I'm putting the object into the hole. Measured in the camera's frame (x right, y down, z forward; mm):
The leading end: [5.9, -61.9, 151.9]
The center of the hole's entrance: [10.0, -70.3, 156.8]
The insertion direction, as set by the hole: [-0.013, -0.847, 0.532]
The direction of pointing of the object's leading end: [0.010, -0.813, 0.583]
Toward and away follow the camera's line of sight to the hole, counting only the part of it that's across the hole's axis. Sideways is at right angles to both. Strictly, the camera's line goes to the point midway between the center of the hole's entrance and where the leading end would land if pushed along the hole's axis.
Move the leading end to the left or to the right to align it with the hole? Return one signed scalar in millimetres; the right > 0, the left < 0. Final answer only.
4.2
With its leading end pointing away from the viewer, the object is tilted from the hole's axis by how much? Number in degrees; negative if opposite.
4
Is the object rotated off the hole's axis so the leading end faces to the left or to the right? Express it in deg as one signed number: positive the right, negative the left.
1
